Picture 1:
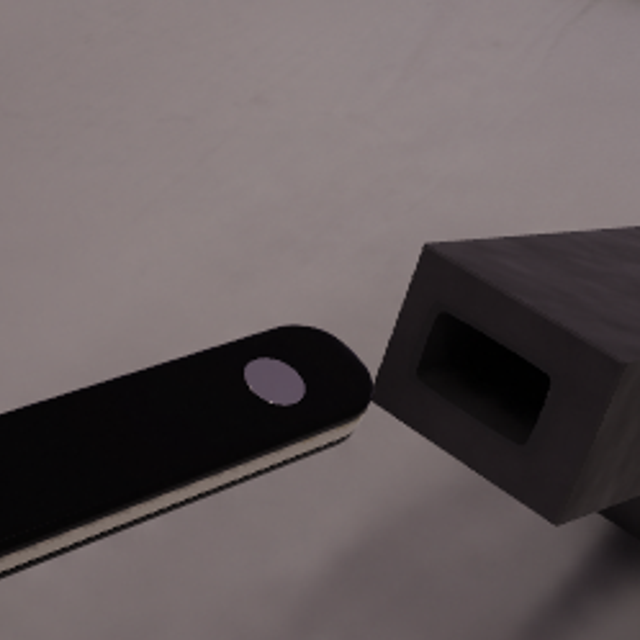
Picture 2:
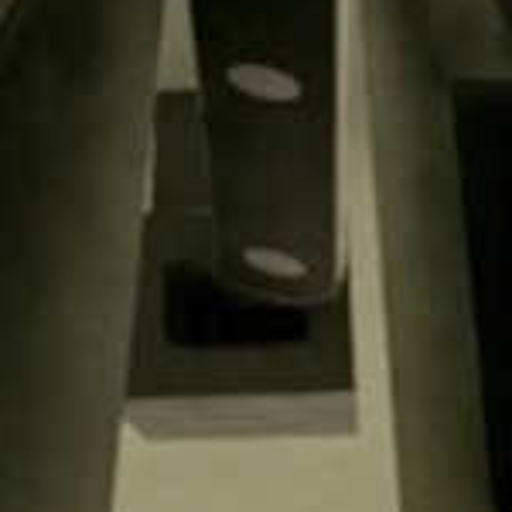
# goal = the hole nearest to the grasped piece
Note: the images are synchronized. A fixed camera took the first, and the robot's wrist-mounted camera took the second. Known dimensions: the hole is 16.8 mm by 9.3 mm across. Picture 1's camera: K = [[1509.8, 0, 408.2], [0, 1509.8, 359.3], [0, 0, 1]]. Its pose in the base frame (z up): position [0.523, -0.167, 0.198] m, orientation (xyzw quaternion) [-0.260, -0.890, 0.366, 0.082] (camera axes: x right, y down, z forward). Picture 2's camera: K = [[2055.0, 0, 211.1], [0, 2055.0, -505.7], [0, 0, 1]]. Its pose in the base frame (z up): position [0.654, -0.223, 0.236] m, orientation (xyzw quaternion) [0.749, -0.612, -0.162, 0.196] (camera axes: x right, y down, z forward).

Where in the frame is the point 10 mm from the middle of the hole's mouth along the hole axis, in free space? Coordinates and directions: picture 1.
(428, 388)

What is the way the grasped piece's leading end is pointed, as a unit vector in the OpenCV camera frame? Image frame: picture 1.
[0.67, -0.24, 0.71]

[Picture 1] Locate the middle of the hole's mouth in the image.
(481, 377)

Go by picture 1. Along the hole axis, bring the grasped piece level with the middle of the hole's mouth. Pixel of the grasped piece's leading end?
(440, 354)

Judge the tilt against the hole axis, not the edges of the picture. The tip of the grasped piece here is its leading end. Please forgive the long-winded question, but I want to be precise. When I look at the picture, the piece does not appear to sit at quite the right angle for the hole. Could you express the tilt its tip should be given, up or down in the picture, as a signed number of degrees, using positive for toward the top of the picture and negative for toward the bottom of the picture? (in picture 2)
+10°

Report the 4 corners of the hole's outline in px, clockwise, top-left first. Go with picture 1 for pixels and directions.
(439, 306), (555, 377), (524, 451), (412, 377)

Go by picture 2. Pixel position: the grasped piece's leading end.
(282, 275)

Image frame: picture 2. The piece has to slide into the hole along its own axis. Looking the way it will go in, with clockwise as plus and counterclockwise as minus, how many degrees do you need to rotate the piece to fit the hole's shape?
-15°

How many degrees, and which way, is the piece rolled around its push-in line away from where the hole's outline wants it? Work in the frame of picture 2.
15° clockwise.

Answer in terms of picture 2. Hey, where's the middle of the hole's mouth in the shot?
(235, 301)

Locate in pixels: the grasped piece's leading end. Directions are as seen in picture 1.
(351, 370)

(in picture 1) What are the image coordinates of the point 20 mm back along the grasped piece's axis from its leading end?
(207, 421)

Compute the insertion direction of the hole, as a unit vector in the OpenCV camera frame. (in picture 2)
[0.07, 0.49, 0.87]

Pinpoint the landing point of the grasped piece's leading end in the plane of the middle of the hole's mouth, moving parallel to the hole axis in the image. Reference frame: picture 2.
(287, 296)

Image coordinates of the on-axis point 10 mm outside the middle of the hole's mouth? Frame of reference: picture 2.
(230, 288)

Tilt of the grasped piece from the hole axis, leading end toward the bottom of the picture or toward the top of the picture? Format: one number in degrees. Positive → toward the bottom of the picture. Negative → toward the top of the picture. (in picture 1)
-7

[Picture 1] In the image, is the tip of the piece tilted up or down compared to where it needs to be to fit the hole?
up
